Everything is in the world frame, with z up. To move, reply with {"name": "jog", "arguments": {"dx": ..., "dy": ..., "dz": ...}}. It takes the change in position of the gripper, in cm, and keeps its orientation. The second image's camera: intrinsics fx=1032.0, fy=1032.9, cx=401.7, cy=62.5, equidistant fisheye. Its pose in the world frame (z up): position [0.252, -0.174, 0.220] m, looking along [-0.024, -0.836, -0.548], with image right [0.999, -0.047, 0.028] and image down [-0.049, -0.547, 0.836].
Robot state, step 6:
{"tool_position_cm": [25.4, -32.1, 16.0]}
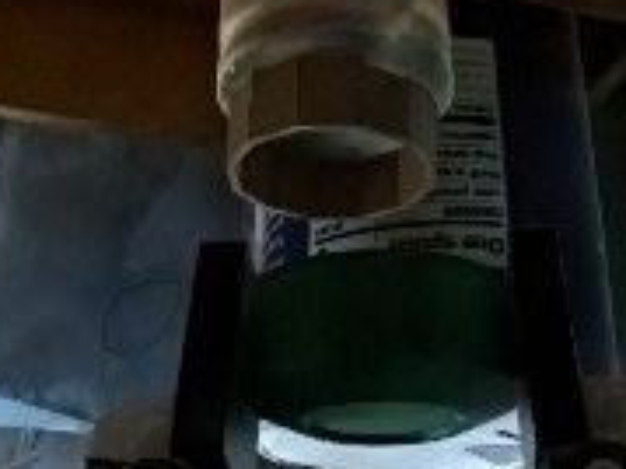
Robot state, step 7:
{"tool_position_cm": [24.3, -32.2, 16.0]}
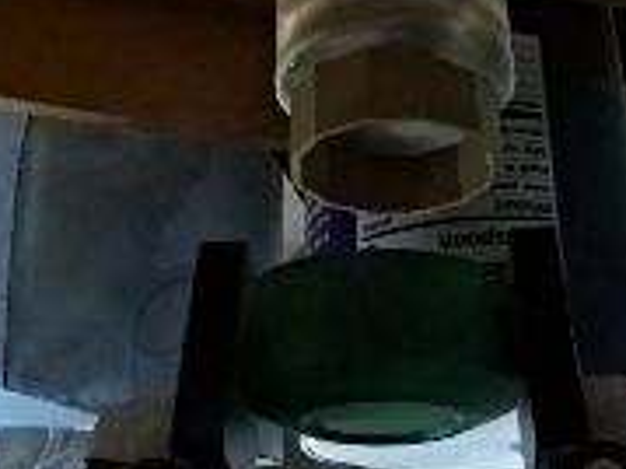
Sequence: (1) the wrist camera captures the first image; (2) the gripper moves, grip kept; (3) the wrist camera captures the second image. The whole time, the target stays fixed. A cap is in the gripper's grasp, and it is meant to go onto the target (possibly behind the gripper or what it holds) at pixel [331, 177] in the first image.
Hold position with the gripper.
{"name": "jog", "arguments": {"dx": 0.0, "dy": 0.0, "dz": 0.0}}
